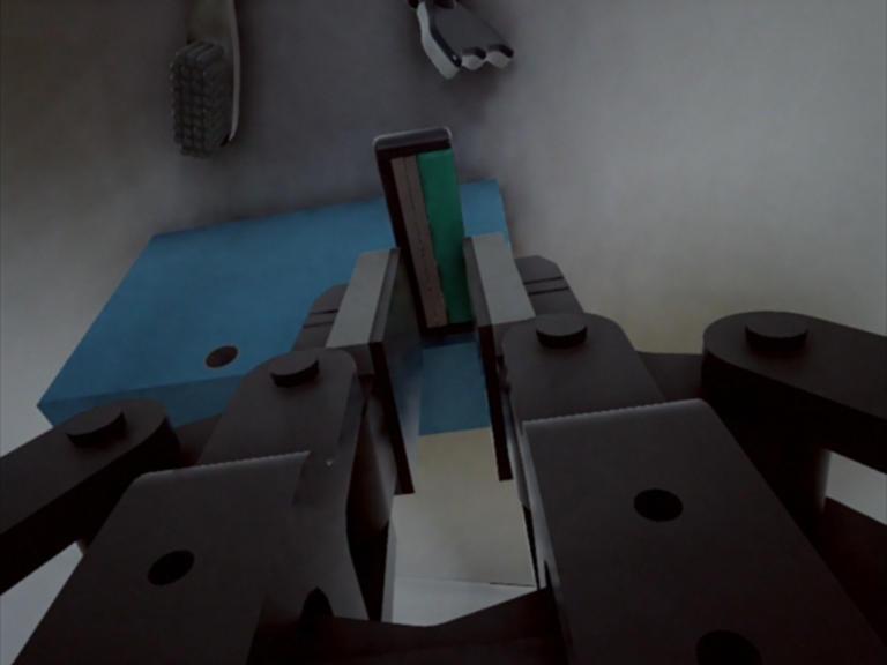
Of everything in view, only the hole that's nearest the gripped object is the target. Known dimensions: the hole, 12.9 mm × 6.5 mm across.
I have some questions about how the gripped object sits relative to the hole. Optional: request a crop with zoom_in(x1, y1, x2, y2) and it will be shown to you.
zoom_in(260, 80, 610, 430)
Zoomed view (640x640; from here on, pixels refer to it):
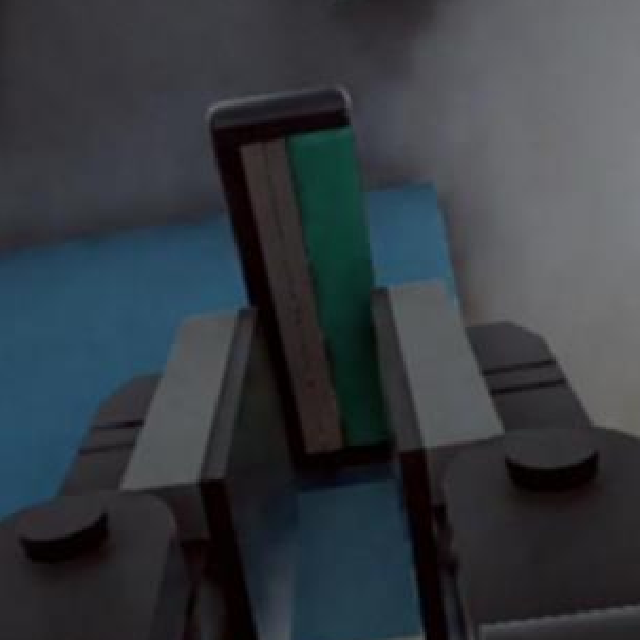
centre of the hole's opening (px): x=366, y=444
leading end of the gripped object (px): x=342, y=450
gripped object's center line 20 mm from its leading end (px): x=312, y=293
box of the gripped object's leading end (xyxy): [287, 428, 397, 473]
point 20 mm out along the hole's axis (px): x=334, y=275
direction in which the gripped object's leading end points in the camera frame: [0.14, 0.69, 0.71]
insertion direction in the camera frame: [0.17, 0.77, 0.62]
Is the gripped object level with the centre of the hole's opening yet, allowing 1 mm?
yes
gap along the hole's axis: 1.0 mm
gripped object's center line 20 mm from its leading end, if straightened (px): x=306, y=279
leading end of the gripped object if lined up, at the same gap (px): x=365, y=437
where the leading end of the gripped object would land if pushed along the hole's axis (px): x=343, y=457
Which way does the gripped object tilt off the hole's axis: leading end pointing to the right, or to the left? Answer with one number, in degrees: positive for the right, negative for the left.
-1
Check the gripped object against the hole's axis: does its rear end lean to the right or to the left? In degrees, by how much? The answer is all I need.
1° right
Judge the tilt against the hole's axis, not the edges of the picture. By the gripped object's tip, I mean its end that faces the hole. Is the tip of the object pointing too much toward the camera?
No
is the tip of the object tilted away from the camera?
yes
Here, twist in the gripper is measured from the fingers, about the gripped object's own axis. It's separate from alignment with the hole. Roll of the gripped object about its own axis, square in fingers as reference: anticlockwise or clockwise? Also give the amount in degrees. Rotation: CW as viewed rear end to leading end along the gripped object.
1° clockwise
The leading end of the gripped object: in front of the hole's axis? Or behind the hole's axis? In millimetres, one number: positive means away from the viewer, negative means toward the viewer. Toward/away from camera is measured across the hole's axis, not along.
-1.4
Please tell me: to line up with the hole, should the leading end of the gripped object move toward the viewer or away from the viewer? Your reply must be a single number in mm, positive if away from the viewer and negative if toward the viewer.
+1.4
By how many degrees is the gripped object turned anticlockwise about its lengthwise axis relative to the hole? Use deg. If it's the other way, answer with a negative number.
+1
